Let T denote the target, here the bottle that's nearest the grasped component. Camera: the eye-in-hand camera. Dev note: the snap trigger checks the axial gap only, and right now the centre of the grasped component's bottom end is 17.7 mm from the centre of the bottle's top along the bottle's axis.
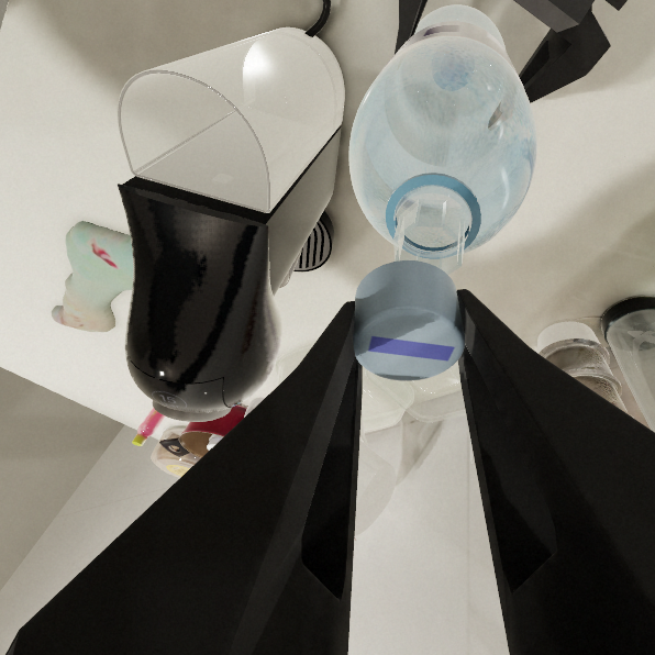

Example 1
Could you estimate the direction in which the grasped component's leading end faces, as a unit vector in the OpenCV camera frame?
[-0.04, -0.66, 0.75]
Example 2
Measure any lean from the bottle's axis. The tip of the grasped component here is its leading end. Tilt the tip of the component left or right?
Right
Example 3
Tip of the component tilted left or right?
Left
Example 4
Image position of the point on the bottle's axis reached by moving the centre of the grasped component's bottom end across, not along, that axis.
[423, 291]
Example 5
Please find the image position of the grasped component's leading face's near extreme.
[411, 260]
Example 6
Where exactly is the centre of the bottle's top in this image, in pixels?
[428, 252]
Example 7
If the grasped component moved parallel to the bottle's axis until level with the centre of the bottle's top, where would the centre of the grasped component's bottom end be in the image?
[413, 263]
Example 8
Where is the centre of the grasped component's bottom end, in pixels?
[406, 301]
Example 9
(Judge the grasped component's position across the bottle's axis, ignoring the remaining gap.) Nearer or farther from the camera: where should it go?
nearer
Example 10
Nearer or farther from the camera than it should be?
farther
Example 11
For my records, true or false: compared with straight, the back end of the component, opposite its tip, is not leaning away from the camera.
True
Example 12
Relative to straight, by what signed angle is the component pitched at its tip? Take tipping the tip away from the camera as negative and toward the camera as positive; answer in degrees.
-2°
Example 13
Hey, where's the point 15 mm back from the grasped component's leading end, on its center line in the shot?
[408, 342]
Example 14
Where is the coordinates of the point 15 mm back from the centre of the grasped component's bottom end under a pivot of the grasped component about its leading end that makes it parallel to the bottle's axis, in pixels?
[399, 343]
